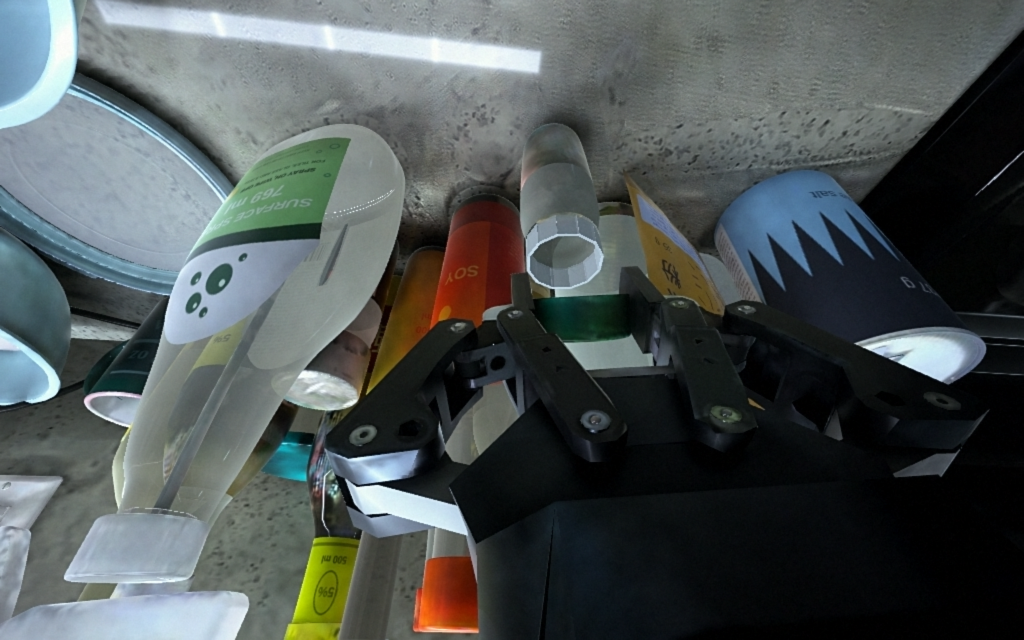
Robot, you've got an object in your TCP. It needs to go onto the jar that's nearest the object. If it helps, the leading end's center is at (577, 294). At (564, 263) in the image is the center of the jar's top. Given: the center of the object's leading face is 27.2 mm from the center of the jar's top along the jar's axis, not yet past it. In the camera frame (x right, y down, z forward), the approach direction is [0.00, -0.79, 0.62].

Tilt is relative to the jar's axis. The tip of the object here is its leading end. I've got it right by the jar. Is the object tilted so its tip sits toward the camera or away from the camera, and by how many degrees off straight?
Tip toward the camera, 40°

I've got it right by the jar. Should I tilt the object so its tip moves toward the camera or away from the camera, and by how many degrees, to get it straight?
Tip away from the camera, 40°

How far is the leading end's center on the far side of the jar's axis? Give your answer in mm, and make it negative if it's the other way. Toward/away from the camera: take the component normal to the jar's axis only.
-7

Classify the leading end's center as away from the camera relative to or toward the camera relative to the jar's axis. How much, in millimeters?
7 mm toward

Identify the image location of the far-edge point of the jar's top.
(567, 289)

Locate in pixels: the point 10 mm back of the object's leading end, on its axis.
(578, 318)

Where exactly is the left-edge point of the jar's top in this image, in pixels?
(526, 268)

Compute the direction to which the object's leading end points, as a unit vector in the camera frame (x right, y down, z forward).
[-0.07, -1.00, -0.03]

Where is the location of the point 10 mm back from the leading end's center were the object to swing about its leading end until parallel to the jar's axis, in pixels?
(579, 313)

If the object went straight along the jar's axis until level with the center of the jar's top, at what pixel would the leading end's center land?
(571, 250)

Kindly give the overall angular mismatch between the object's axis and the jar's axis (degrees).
40
